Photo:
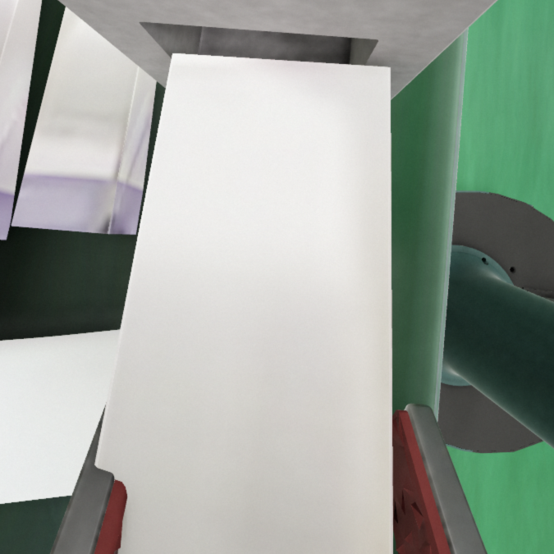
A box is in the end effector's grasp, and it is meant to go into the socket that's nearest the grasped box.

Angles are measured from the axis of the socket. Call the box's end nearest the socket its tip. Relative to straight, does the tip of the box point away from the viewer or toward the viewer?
away

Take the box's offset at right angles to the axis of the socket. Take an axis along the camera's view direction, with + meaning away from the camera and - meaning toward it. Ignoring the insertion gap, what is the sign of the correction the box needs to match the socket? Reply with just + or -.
-

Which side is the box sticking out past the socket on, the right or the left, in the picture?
right
